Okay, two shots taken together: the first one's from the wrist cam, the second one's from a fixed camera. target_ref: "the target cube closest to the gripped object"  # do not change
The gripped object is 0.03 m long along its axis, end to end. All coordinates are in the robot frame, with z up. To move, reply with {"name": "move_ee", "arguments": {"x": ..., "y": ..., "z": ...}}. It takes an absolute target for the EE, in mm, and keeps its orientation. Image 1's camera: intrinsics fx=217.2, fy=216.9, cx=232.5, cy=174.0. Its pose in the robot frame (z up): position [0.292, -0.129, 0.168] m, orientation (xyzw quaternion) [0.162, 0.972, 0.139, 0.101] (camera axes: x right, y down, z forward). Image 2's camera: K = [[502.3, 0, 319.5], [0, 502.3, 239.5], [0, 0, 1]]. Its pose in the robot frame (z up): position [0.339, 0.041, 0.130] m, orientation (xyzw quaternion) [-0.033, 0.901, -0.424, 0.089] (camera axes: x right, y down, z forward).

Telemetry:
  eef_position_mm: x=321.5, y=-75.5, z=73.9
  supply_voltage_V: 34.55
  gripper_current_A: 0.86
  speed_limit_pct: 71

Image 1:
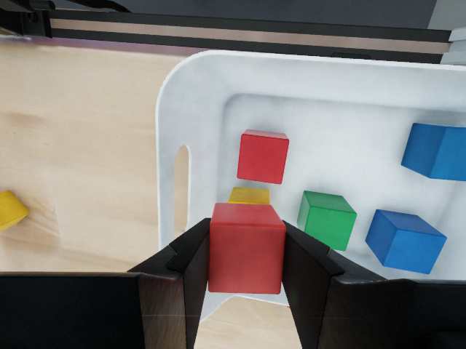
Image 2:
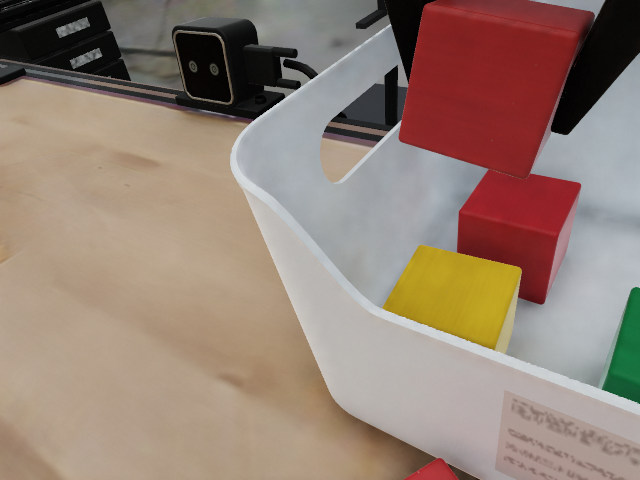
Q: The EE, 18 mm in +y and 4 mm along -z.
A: {"name": "move_ee", "arguments": {"x": 321.5, "y": -57.5, "z": 69.9}}
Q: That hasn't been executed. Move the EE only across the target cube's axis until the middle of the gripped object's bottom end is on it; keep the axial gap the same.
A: {"name": "move_ee", "arguments": {"x": 326.9, "y": -60.8, "z": 73.9}}
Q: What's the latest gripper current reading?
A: 0.86 A
